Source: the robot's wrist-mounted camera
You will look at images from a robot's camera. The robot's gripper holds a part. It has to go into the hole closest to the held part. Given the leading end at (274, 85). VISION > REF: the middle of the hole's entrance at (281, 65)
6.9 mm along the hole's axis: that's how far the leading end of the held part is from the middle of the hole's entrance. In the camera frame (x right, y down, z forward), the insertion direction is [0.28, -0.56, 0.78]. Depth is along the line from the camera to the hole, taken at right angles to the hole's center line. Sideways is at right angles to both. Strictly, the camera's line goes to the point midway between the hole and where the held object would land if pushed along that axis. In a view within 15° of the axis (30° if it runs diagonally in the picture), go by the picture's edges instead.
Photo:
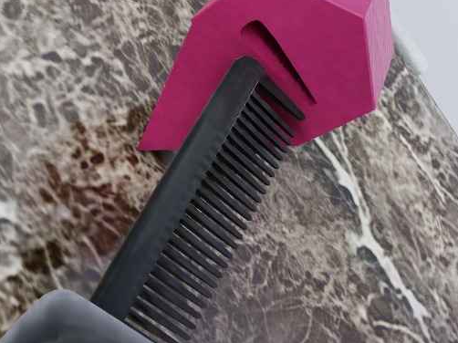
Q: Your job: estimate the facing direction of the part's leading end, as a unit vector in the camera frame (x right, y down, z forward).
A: [0.35, -0.71, 0.62]

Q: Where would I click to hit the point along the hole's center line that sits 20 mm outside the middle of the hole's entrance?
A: (255, 107)

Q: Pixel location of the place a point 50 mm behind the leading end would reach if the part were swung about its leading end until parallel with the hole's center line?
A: (196, 221)

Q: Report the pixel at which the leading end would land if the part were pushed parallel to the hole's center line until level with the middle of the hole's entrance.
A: (282, 71)

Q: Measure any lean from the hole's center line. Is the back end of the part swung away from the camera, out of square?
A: Yes

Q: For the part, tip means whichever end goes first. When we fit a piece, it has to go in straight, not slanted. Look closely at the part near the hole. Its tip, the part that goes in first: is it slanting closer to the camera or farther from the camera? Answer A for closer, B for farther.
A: A

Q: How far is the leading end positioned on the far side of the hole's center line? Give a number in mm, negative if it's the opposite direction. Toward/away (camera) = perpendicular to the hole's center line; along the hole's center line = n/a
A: 1.6

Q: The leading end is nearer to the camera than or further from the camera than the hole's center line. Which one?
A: further
